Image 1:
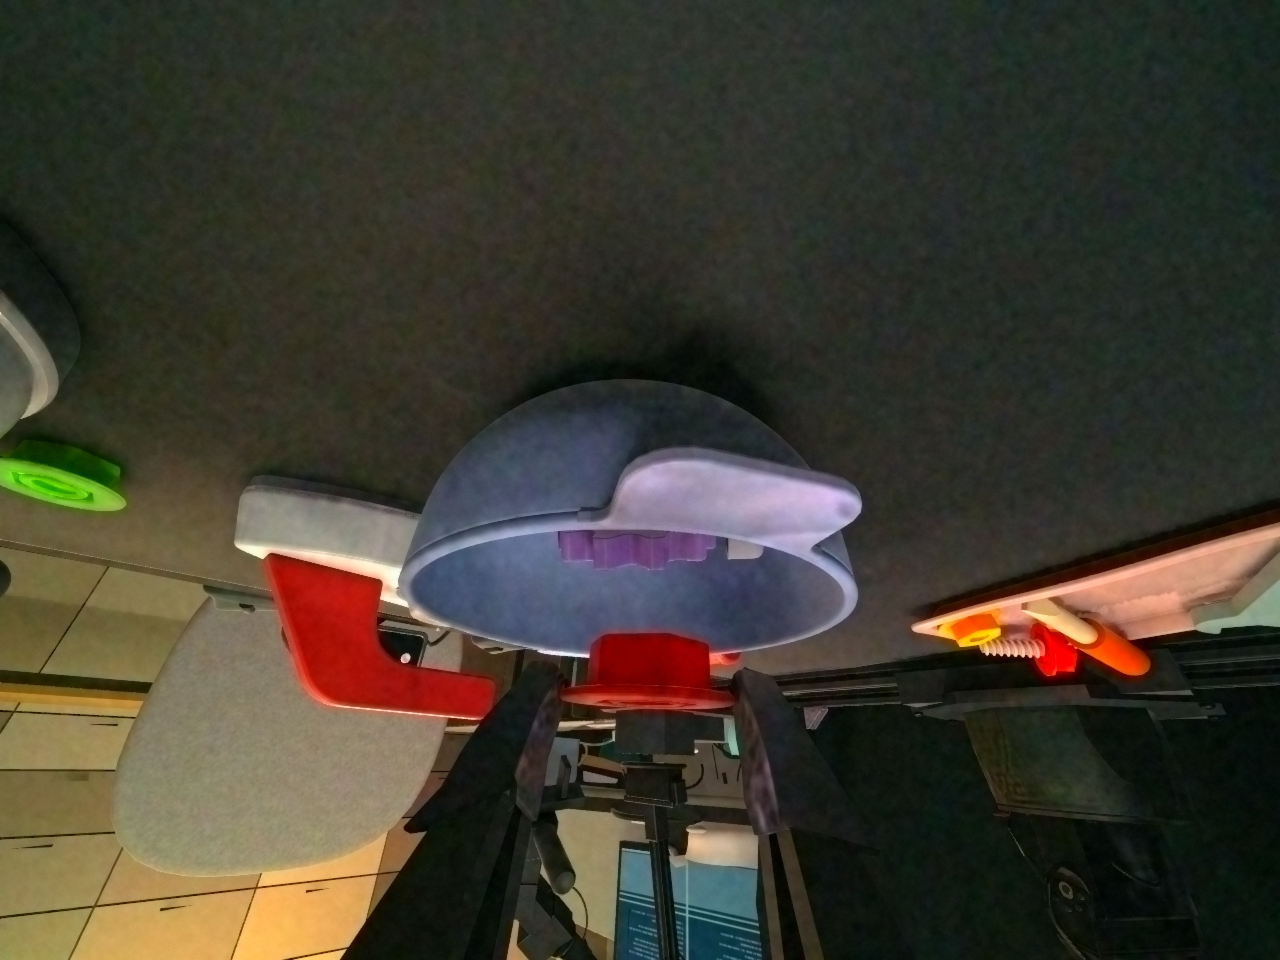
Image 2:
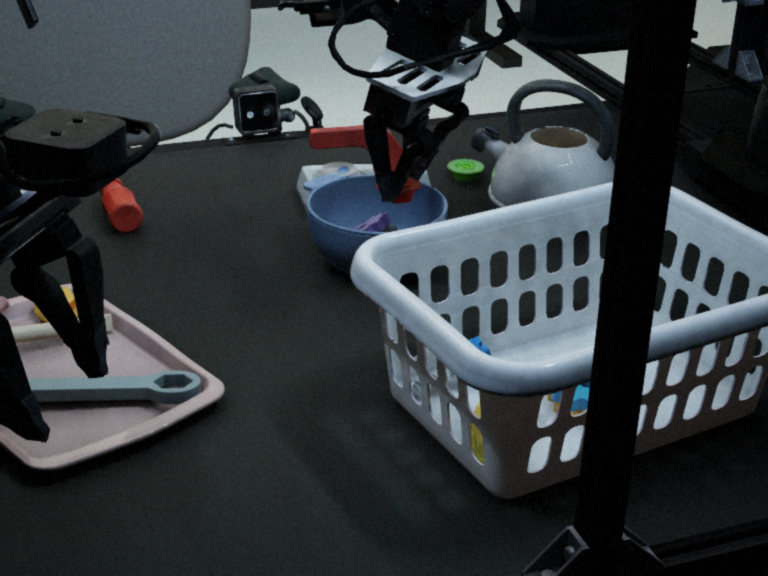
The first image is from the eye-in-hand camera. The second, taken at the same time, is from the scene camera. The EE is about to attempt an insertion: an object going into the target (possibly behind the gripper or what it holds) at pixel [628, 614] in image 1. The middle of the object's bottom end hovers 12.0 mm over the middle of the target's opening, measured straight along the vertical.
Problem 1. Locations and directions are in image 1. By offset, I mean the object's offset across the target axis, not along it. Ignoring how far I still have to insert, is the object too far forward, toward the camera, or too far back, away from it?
It's too far forward.
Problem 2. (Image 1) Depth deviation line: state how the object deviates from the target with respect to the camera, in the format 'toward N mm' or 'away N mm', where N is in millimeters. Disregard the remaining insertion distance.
toward 22.4 mm
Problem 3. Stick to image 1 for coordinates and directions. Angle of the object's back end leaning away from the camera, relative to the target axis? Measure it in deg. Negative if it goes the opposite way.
1.4
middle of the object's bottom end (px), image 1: (648, 643)
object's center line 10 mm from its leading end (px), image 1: (647, 692)
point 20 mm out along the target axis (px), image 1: (624, 693)
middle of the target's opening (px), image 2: (377, 202)
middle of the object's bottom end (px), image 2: (398, 197)
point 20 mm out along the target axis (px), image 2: (378, 181)
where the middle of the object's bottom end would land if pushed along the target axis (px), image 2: (398, 210)
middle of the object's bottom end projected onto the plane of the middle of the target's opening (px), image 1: (649, 591)
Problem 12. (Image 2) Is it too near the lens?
Yes
